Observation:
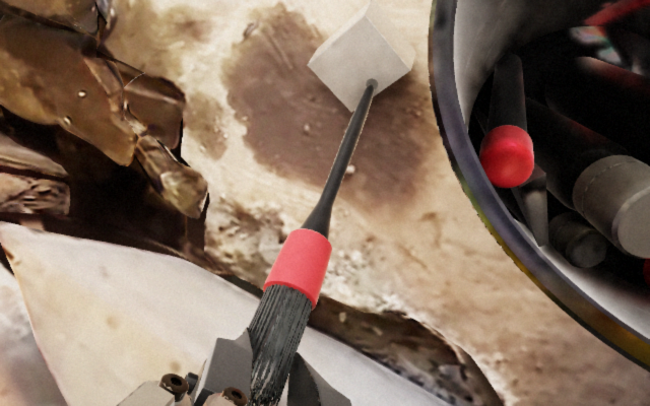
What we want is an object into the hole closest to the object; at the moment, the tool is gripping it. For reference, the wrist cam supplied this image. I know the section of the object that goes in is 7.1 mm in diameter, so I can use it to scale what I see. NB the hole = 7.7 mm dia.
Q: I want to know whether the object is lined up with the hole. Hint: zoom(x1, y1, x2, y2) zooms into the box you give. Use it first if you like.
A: zoom(320, 10, 430, 120)
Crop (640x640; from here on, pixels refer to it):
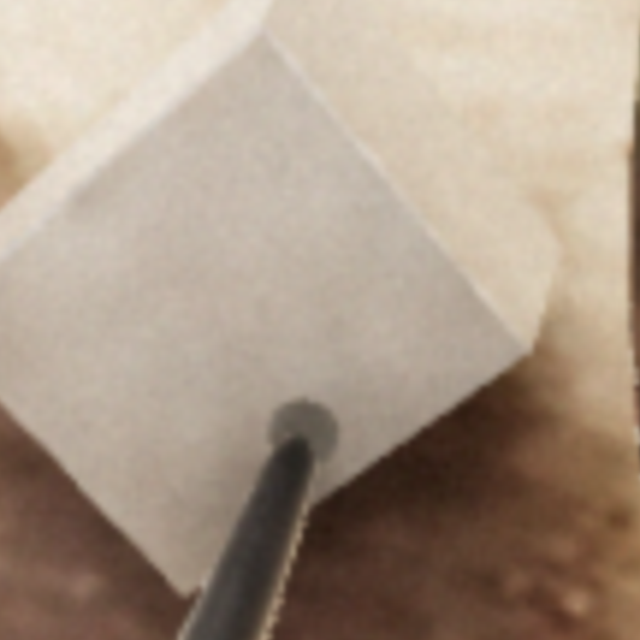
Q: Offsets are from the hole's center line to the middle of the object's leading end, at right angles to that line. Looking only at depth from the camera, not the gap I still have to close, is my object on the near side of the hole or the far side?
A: It's on the far side.
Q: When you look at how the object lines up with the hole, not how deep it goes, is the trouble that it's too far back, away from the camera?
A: Yes
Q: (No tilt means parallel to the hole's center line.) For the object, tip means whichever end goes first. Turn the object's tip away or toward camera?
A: away
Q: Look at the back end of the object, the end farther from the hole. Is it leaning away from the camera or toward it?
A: Away
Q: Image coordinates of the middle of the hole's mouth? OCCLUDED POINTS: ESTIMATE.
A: (303, 433)
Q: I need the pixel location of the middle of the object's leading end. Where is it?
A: (297, 448)
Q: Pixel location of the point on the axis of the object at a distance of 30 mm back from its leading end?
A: (231, 618)
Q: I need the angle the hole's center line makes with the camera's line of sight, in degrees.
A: 30°
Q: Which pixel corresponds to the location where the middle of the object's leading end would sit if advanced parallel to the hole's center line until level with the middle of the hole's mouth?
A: (298, 447)
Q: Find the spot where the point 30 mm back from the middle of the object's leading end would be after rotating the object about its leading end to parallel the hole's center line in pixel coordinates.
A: (239, 601)
